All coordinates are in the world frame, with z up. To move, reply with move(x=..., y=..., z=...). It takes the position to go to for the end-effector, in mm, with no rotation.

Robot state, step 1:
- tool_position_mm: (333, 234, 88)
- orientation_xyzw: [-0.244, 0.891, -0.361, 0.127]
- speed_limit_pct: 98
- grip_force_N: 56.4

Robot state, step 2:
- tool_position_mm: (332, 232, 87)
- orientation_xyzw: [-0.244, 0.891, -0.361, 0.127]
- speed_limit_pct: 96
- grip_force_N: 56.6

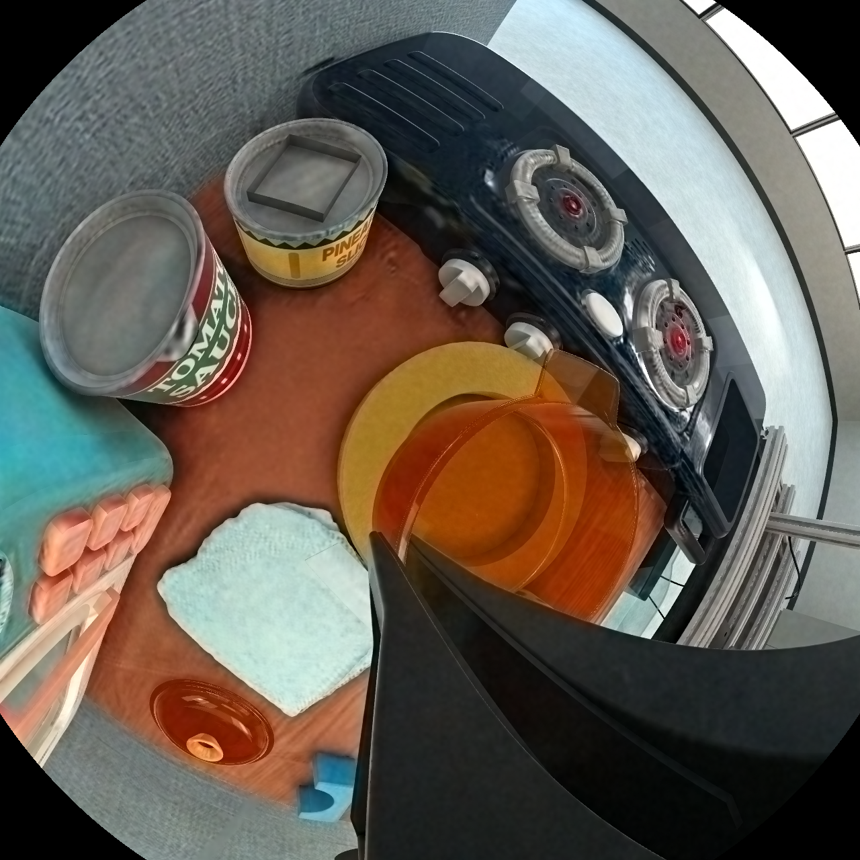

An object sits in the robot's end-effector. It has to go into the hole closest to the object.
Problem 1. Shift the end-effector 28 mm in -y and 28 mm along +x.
move(x=360, y=204, z=87)

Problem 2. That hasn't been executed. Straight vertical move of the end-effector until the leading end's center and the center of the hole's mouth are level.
move(x=332, y=232, z=48)
